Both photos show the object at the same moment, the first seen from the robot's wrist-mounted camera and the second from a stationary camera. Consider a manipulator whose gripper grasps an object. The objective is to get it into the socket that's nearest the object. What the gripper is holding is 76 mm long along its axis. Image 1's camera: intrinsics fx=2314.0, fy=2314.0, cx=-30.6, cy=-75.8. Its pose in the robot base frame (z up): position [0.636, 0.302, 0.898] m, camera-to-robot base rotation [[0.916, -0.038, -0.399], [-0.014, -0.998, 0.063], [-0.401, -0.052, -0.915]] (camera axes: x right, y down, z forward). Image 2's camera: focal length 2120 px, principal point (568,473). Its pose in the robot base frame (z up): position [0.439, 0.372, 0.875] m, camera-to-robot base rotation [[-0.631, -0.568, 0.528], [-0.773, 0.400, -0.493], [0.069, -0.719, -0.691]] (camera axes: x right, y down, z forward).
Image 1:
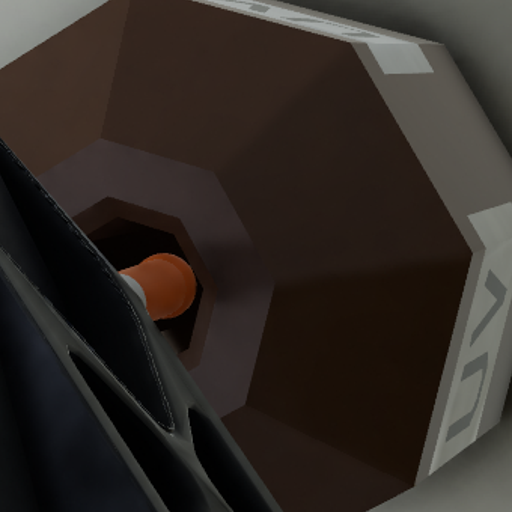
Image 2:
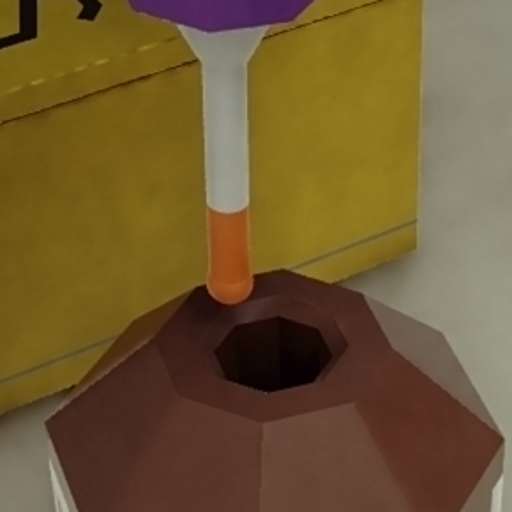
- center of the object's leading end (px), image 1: (174,282)
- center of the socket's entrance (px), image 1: (121,298)
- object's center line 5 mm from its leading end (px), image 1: (151,290)
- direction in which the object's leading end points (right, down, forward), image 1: [0.39, 0.02, 0.92]
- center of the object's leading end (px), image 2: (230,299)
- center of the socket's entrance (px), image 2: (273,342)
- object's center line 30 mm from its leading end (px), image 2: (223,37)
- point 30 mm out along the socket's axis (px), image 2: (263,89)
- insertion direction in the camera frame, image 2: [-0.07, 0.72, 0.69]
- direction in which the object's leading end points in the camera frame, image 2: [-0.09, 0.73, 0.67]
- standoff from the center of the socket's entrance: 2.9 mm
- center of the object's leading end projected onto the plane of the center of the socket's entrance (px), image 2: (231,321)
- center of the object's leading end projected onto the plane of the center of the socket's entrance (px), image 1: (186,278)
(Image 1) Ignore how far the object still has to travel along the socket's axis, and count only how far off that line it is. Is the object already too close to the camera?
Yes
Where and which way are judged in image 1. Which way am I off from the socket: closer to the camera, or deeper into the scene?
Closer to the camera.
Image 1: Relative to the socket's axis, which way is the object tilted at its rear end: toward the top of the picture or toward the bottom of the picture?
down
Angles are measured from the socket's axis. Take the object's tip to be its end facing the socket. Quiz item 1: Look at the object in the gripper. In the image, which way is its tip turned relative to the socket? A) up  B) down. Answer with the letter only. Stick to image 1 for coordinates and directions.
A
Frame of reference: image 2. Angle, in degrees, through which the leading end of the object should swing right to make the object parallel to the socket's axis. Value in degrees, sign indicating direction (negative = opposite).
1
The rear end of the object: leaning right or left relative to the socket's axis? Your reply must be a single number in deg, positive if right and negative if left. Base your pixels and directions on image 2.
1
